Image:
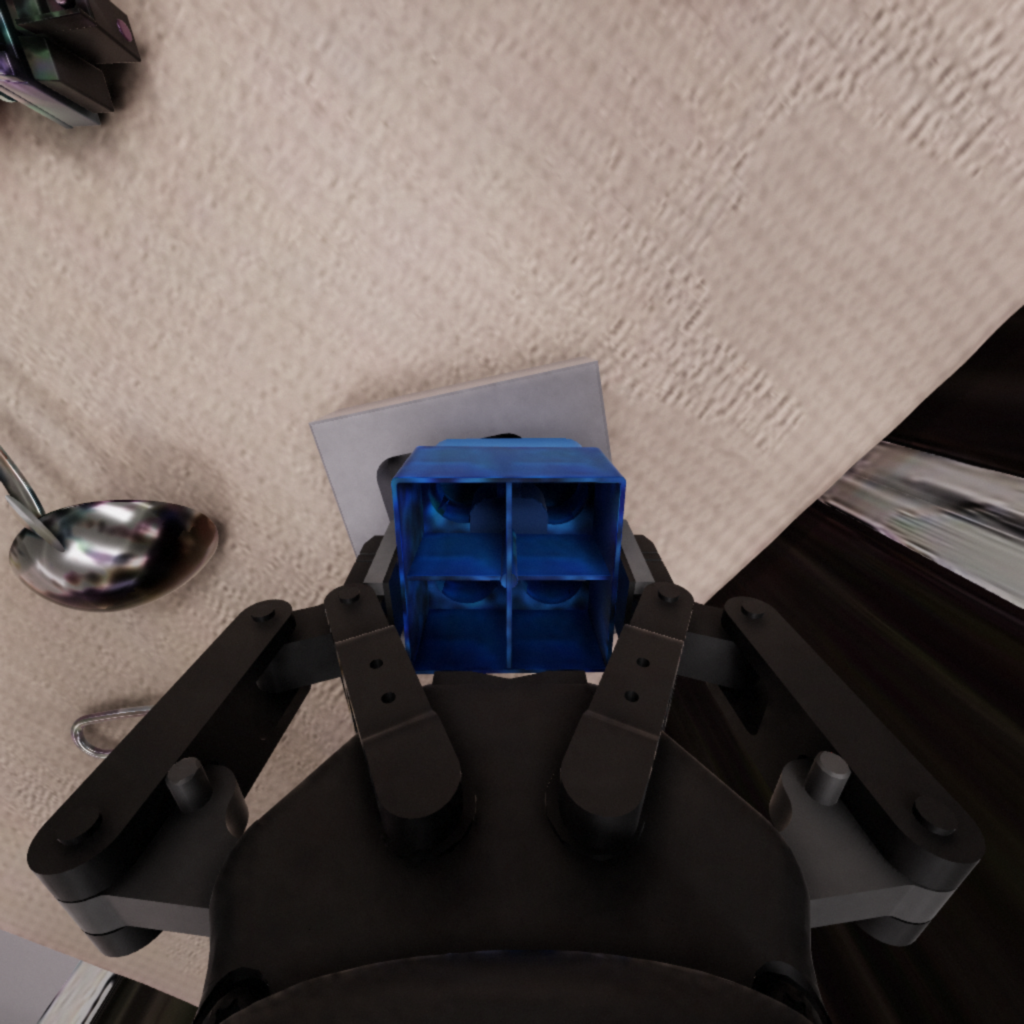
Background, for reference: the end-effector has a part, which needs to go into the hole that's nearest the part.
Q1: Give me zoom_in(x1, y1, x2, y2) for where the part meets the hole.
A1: zoom_in(380, 280, 770, 670)
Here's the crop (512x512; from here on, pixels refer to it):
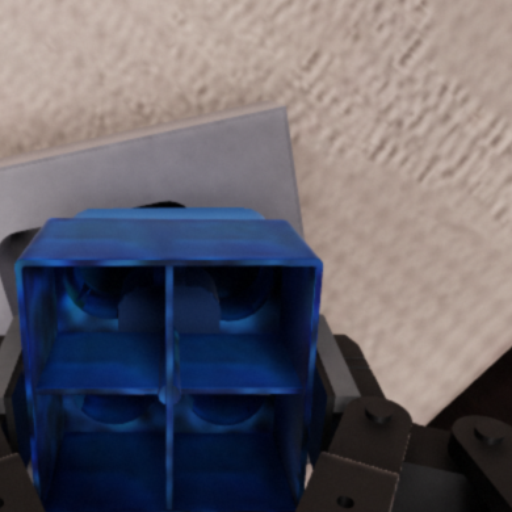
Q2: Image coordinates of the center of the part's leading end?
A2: (168, 307)
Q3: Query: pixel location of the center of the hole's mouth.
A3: (113, 314)
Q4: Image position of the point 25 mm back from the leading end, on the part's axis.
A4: (169, 340)
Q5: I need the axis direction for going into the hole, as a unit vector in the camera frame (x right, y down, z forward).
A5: [-0.01, -0.35, 0.94]
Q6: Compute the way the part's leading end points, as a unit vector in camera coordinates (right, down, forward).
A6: [-0.01, -0.34, 0.94]
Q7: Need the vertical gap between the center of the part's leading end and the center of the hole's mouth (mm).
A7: 0.9
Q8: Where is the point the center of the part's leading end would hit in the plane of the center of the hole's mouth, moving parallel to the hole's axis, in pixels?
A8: (168, 306)
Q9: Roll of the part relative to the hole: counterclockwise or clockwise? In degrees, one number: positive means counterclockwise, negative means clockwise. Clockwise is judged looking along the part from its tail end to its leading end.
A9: -12
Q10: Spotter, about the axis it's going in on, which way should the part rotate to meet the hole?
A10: Counterclockwise
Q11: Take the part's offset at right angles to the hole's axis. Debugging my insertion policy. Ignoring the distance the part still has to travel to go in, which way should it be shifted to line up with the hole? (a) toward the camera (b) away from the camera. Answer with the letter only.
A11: b
